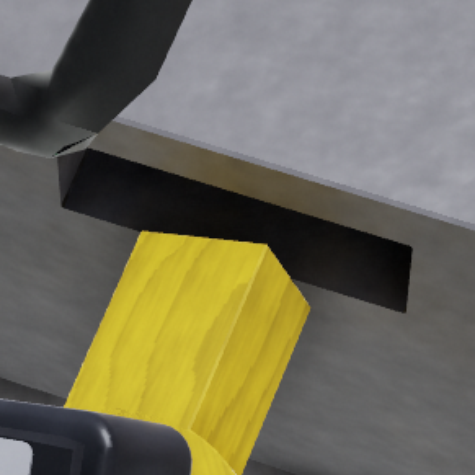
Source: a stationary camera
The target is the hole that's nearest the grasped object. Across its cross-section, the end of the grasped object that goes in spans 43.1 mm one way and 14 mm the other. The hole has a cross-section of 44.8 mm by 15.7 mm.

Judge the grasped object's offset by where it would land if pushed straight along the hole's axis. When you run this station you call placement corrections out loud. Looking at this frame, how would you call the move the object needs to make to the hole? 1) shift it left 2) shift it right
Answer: 1
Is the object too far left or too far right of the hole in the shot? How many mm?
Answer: Right, 1.3 mm
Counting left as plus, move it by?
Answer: 1.3 mm
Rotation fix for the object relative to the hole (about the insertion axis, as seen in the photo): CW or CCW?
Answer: CW
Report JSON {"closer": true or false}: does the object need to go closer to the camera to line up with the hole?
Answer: {"closer": true}
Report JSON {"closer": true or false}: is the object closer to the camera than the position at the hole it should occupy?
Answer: {"closer": false}
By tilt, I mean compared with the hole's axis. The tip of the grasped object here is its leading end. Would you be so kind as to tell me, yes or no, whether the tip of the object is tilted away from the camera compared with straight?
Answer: No
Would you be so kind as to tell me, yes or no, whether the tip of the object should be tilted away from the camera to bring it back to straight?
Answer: Yes
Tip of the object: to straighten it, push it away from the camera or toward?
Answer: Away
